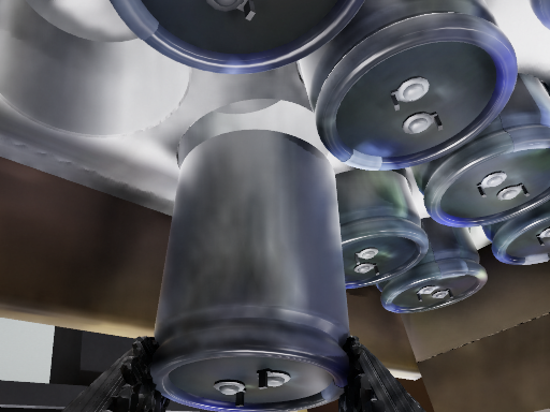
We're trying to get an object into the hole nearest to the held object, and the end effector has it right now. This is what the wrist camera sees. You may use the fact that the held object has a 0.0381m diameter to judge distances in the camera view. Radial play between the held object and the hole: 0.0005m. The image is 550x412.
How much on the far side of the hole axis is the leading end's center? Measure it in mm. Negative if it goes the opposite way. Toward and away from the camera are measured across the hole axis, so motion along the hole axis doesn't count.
-2
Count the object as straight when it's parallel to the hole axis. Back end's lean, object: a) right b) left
b
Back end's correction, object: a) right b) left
a
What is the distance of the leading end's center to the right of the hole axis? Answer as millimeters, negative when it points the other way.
0
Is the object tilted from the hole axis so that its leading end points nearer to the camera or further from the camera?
Further
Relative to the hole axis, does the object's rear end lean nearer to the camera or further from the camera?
Nearer
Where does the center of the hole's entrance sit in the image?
(254, 155)
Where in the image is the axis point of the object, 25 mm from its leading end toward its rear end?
(255, 270)
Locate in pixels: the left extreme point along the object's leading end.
(181, 185)
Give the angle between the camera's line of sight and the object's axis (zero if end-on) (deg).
50
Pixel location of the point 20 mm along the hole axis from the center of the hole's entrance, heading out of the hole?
(265, 219)
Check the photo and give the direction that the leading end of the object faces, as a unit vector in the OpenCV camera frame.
[0.00, -0.80, 0.60]
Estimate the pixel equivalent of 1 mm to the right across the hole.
3.8
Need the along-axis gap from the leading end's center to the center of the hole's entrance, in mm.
10
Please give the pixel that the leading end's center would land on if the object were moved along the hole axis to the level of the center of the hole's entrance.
(252, 150)
